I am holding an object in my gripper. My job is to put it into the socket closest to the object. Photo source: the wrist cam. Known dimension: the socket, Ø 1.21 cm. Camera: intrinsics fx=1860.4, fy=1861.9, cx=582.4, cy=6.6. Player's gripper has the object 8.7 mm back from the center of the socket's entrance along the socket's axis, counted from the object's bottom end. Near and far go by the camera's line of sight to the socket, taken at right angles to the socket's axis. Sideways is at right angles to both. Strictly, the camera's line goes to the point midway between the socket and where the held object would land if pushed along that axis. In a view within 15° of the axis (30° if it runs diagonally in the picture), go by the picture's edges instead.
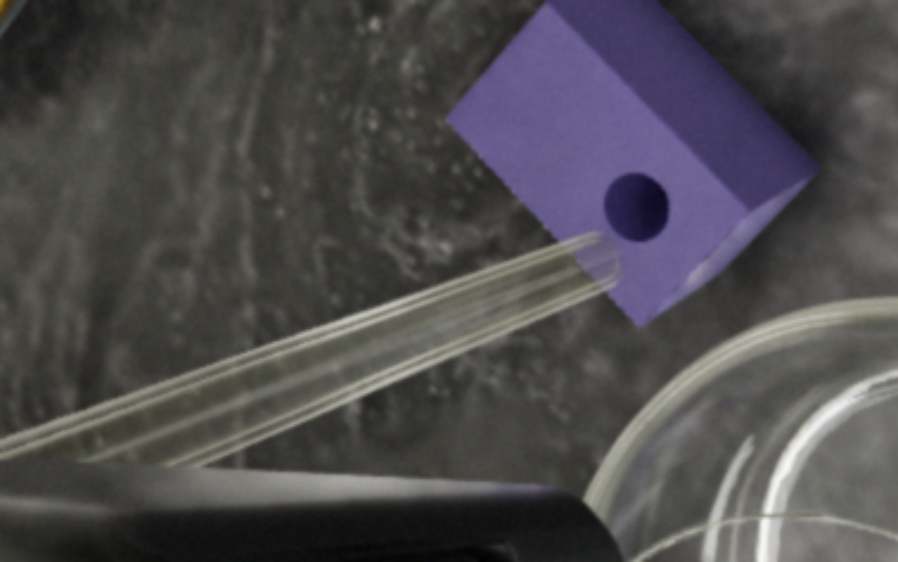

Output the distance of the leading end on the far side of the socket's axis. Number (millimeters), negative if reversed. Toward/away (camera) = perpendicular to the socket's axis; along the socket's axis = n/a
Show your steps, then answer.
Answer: Leading end at (596, 261), socket at (636, 207)
Gap along the axis ≈ 8.7 mm
Pushed straight in, it lands at (615, 250)
Its miss has a component of 38.4 px further from the camera
Scale that way ≈ 5.25 px/mm
Offset = 38.4 / 5.25 = 7.3 mm
So: 7.3
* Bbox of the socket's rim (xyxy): [604, 172, 669, 241]
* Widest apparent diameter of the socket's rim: 71 px
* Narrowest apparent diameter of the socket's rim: 64 px
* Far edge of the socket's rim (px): (608, 222)
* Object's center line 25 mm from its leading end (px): (533, 286)
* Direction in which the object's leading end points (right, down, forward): [0.40, -0.03, 0.92]
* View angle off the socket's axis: 24°
